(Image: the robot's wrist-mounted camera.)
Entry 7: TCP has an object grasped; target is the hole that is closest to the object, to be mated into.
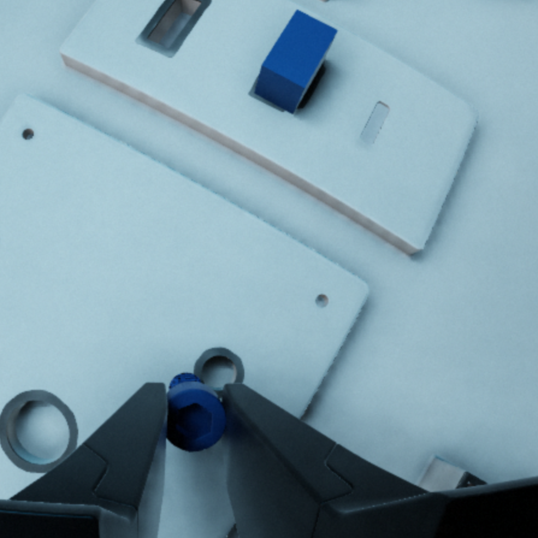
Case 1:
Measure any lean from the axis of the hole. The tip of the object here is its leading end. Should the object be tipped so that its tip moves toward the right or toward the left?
Its tip should move toward the right.
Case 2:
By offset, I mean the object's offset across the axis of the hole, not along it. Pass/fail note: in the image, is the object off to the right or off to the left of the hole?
Off to the left
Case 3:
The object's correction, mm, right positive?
8 mm
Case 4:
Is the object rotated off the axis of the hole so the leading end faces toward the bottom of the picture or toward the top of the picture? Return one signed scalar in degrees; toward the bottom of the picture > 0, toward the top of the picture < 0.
-7
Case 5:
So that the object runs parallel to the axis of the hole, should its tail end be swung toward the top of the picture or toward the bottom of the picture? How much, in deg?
up, 7 degrees
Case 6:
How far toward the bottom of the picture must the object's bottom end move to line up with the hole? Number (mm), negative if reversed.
-4
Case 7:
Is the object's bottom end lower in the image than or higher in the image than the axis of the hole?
lower
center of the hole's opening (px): (219, 373)
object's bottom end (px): (185, 388)
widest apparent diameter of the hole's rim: 36 px
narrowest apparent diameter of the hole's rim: 35 px
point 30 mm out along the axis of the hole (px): (227, 382)
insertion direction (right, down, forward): [0.04, 0.10, 0.99]
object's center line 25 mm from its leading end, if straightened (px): (184, 399)
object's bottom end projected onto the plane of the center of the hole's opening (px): (185, 387)
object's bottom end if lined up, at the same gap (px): (219, 373)
